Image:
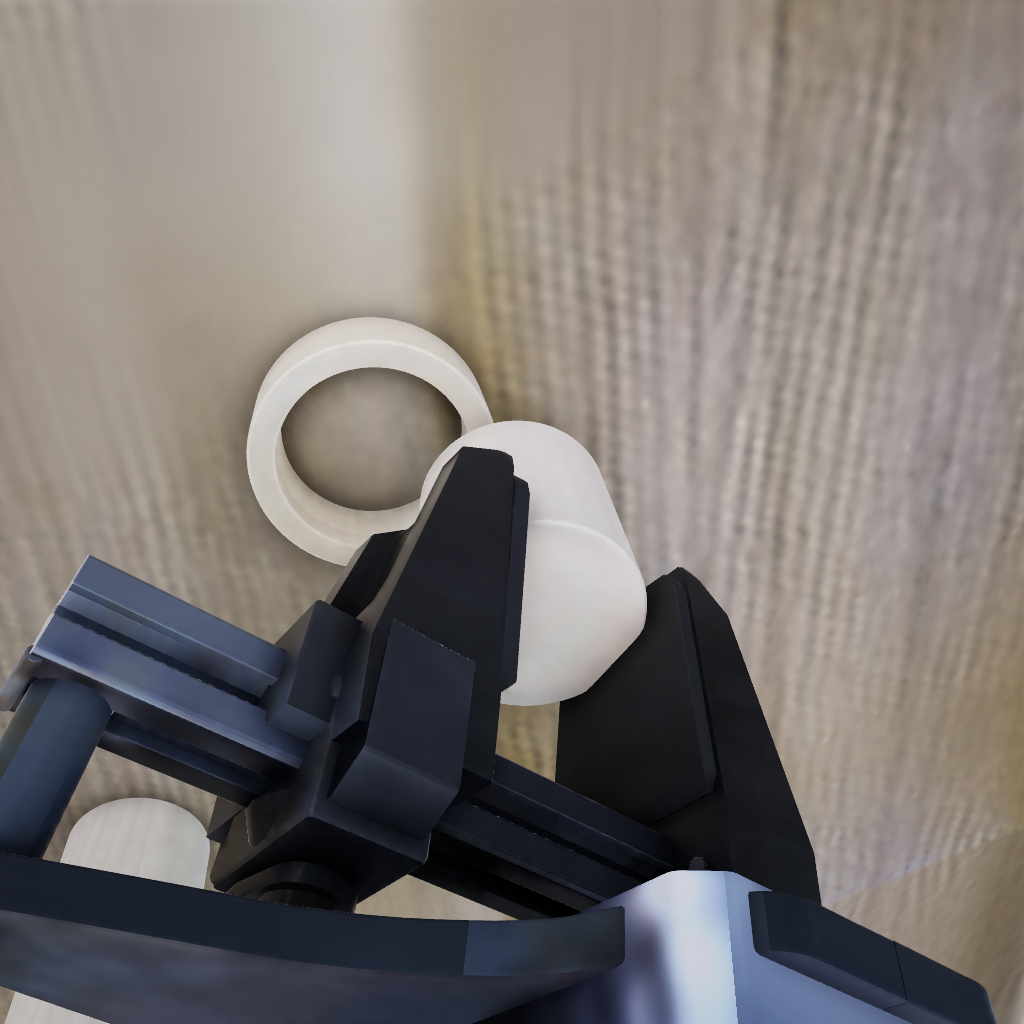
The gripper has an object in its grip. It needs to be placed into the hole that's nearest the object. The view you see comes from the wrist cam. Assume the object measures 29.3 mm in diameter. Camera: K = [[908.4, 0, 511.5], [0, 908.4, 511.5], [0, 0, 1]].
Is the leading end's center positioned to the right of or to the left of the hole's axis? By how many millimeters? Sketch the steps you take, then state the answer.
Leading end at [513, 505], hole at [375, 462]
Gap along the axis ≈ 15.1 mm
Pushed straight in, it lands at [498, 467]
Its miss has a component of 118.8 px to the right
Scale that way ≈ 5.9 px/mm
Offset = 118.8 / 5.9 = 20.1 mm
Answer: Right, 20.1 mm
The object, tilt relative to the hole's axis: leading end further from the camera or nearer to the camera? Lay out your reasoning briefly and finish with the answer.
If it were straight, the object would be seen about 28° from end-on
It's seen about 29° from end-on
Its tail end leans 29 - 28 = 1° further from the camera, so its leading end points nearer to the camera
Answer: Nearer
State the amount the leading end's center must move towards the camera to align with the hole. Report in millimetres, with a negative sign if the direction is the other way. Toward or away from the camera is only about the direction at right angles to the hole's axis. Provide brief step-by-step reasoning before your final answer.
Leading end at [513, 505], hole at [375, 462]
Gap along the axis ≈ 15.1 mm
Pushed straight in, it lands at [498, 467]
Its miss has a component of 32.0 px further from the camera
Scale that way ≈ 5.38 px/mm
Offset = 32.0 / 5.38 = 5.9 mm
Answer: 5.9
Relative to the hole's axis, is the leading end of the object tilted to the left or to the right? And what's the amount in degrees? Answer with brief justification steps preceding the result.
Leading end at [513, 505]
30 mm back along its center line: [535, 616]
If it were straight, that would be at [551, 607]
The difference has a component of 17.2 px to the left
At about 7.74 px/mm, that's 17.2 / 7.74 = 2.2 mm
Its tail end leans asin(2.2 / 30) = 4° that way, so its leading end points to the right
Answer: Right, 4°
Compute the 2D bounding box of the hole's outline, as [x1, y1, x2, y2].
[274, 368, 472, 548]
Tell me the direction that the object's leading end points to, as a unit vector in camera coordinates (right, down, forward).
[-0.10, -0.48, 0.87]
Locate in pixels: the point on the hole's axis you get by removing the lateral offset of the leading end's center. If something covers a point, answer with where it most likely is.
[378, 501]
